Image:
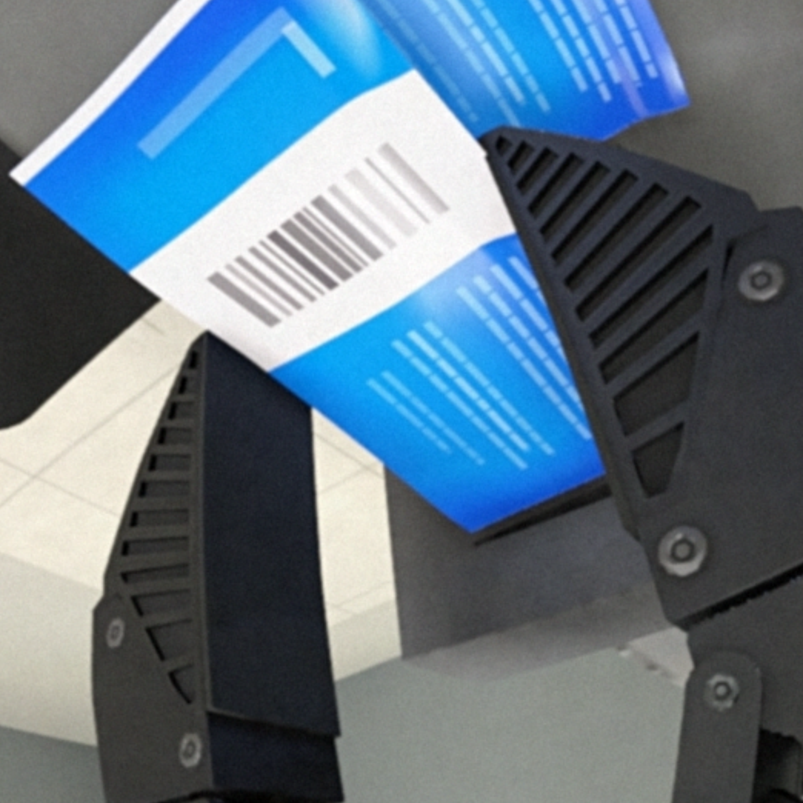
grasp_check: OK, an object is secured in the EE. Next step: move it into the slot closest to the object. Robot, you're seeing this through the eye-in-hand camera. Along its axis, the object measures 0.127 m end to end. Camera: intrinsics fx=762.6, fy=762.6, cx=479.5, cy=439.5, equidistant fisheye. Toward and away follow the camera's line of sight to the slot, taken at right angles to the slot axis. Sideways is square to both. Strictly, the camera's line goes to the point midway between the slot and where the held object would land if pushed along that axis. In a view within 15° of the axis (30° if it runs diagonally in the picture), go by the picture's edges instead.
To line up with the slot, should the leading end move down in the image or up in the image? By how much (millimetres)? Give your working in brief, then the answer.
Leading end at (577, 486), slot at (580, 499)
Gap along the axis ≈ 4.0 mm
Pushed straight in, it lands at (584, 493)
Its miss has a component of 7.2 px up in the image
Scale that way ≈ 4.38 px/mm
Offset = 7.2 / 4.38 = 1.6 mm
=> 1.6 mm down
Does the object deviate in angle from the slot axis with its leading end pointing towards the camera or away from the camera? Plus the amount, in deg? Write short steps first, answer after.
Leading end at (577, 486)
50 mm back along its center line: (451, 363)
If it were straight, that would be at (464, 383)
The difference has a component of 24.3 px away from the camera
At about 4.11 px/mm, that's 24.3 / 4.11 = 5.9 mm
Its tail end leans asin(5.9 / 50) = 7° that way, so its leading end points towards the camera
=> 7 deg towards
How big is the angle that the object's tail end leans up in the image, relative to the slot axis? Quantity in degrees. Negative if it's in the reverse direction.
1
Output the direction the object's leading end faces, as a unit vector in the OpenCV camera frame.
[0.54, 0.48, 0.69]
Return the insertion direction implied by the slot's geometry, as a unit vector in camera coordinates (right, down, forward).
[0.49, 0.40, 0.77]
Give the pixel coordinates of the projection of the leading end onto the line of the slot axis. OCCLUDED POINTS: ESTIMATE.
(573, 493)
